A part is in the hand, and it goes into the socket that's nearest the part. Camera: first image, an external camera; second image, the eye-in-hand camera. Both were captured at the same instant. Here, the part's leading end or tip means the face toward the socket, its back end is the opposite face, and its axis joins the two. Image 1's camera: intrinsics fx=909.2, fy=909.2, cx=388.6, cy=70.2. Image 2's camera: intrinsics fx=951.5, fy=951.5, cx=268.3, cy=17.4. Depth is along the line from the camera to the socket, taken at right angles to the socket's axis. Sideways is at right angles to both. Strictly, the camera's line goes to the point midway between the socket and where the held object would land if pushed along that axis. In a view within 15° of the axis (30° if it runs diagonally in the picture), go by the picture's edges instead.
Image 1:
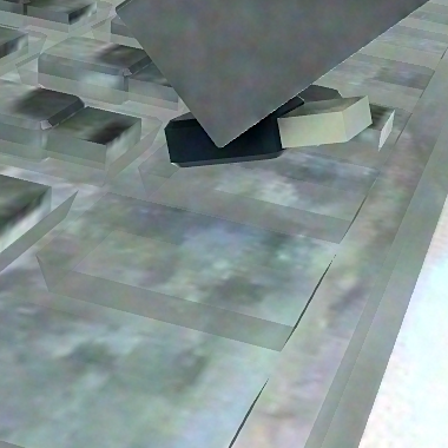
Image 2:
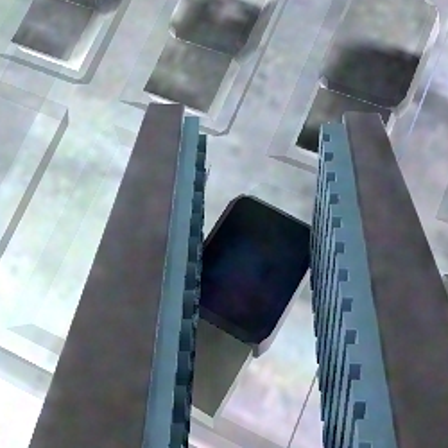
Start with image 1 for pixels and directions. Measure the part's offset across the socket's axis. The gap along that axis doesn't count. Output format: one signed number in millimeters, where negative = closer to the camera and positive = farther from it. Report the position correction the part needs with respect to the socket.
4
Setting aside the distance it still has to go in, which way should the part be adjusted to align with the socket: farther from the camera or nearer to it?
Farther
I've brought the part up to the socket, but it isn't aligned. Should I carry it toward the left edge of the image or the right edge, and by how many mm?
The left edge, 1 mm
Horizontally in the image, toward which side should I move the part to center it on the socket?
The left.
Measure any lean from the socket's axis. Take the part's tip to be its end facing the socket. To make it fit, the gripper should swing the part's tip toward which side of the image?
Left
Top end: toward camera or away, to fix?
toward
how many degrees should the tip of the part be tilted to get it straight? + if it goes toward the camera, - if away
-14.3°
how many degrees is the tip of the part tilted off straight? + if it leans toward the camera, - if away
+14.3°
